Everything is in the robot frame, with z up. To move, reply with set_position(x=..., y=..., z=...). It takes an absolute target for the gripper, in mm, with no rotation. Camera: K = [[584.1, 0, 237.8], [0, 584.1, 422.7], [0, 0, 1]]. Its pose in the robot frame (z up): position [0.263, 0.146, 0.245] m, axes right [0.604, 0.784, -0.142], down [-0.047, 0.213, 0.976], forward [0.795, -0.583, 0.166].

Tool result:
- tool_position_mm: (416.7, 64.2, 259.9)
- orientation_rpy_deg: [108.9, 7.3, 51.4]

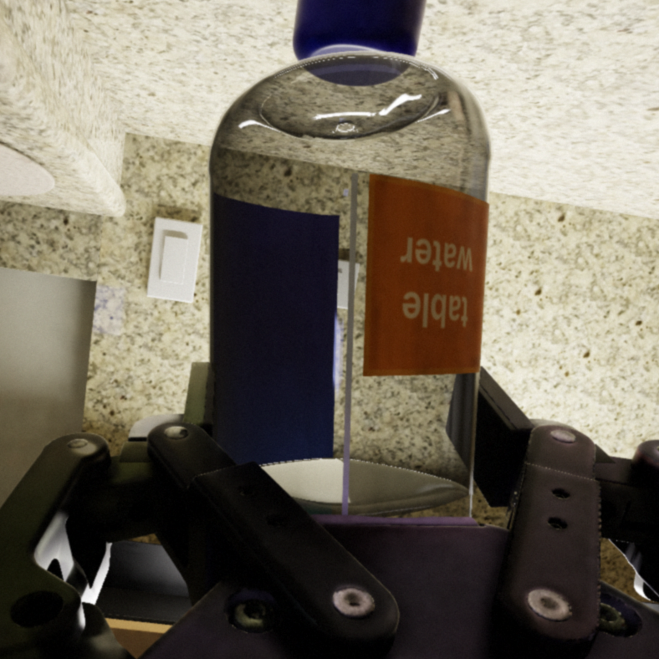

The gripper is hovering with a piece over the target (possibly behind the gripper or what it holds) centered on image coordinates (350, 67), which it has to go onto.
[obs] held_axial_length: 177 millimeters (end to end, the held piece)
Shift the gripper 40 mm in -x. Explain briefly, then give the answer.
Now at (416.7, 64.2, 259.9)
Move by (-40.0, 0.0, 0.0)
x: 416.7 - 40.0 = 376.7
y: 64.2 + 0.0 = 64.2
z: 259.9 + 0.0 = 259.9
Answer: set_position(x=376.7, y=64.2, z=259.9)
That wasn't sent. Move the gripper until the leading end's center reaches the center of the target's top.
set_position(x=416.6, y=63.8, z=251.9)
